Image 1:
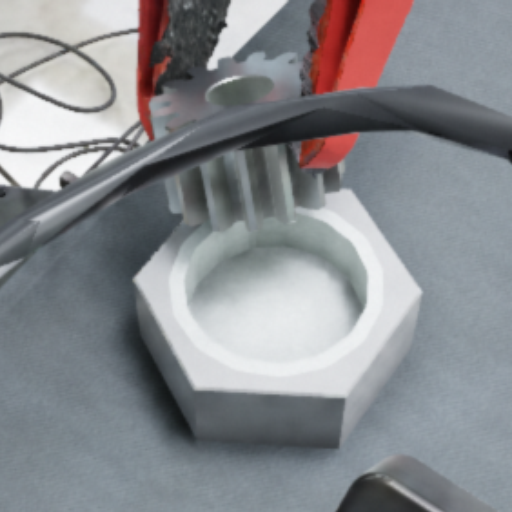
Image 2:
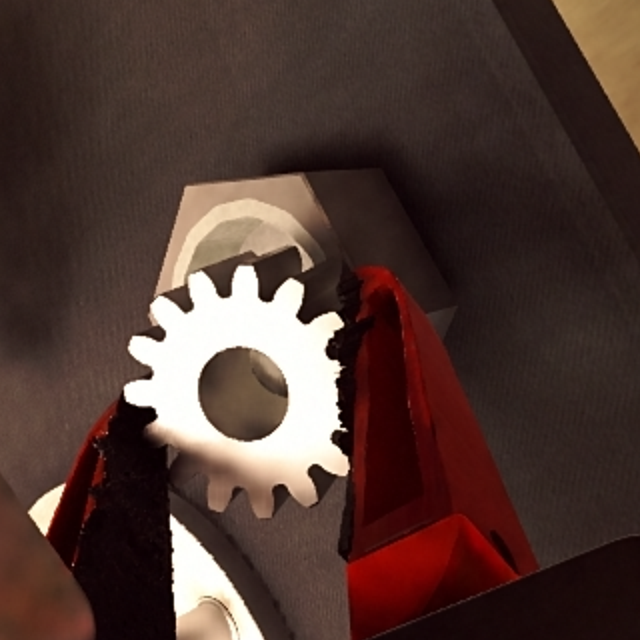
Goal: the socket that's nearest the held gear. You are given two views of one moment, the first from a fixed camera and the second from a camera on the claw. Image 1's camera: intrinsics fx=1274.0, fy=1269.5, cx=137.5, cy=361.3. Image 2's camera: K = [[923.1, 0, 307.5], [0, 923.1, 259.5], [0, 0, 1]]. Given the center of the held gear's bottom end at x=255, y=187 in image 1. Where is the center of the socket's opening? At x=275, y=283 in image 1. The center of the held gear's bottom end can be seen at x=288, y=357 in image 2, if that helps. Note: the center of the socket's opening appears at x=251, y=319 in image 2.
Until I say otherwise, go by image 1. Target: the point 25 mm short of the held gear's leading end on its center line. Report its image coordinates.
x=239, y=90
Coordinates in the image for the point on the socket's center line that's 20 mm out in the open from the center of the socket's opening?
x=277, y=234
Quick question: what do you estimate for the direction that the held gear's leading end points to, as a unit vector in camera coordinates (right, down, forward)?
[0.20, 0.80, 0.57]
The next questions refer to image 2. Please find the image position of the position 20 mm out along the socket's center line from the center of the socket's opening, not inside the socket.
x=178, y=335
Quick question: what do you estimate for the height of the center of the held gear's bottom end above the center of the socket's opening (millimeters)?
11.2 mm
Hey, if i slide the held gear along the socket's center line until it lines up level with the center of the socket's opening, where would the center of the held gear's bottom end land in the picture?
x=326, y=347
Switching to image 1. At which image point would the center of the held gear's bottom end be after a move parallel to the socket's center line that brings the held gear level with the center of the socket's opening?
x=255, y=215
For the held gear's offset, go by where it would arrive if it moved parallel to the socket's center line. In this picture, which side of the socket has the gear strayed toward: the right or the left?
It has strayed toward the left.
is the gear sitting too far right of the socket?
no
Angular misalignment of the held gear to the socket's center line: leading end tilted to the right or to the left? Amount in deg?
right, 9°
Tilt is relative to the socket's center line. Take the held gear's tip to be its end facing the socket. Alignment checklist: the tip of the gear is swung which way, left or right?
right
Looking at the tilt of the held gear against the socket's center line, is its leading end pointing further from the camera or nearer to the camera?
nearer
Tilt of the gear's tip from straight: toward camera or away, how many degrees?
Toward, 23°
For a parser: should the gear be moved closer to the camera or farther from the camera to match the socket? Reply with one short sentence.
It should be moved closer to the camera.
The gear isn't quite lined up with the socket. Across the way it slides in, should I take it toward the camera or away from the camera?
toward
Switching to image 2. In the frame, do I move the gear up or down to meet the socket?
up
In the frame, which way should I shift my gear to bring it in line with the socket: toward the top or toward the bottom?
top
